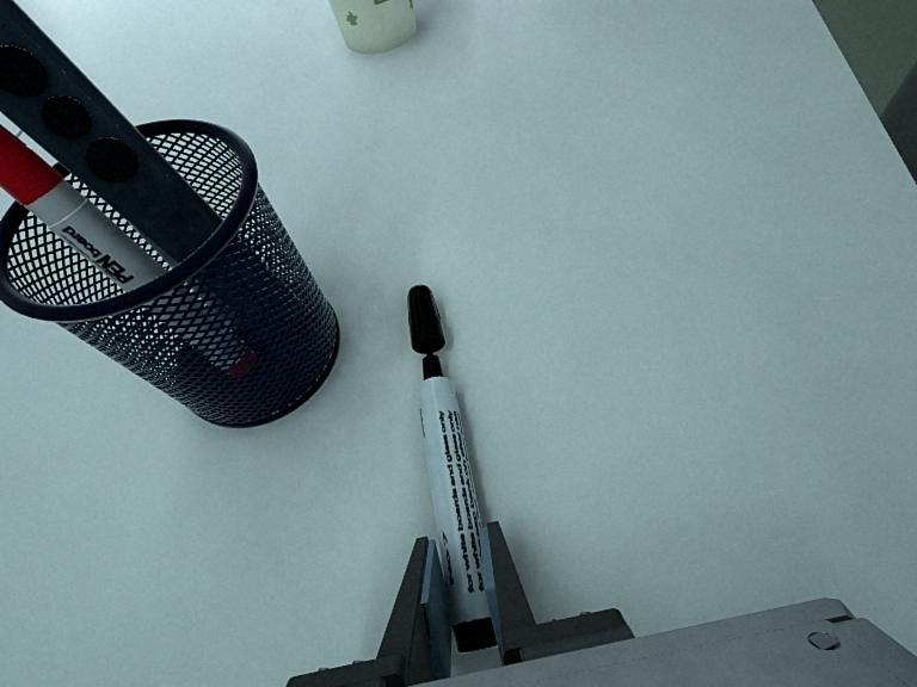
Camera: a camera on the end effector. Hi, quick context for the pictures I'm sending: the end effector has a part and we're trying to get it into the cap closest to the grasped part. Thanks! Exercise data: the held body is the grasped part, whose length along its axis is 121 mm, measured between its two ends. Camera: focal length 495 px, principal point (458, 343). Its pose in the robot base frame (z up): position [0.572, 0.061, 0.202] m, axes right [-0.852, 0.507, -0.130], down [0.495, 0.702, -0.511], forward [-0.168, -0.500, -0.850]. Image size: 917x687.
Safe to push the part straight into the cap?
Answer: Yes. It's lined up and straight, so guide it straight in.

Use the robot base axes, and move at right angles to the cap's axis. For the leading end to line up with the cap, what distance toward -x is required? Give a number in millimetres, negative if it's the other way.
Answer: 0

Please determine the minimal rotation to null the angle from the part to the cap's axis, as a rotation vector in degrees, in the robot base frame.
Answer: [-2, 1, 0]

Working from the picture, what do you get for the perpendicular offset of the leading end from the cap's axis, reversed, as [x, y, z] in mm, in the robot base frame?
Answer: [-0.5, 0.2, 1.6]

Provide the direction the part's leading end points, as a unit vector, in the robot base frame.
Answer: [-0.35, -0.94, -0.03]
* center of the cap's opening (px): (428, 345)
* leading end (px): (428, 348)
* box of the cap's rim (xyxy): [414, 336, 443, 353]
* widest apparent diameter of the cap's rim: 29 px
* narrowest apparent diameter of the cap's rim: 15 px
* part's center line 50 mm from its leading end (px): (446, 449)
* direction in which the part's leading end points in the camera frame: [-0.17, -0.82, 0.55]
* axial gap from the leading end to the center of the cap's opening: 1 mm
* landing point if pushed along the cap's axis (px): (428, 347)
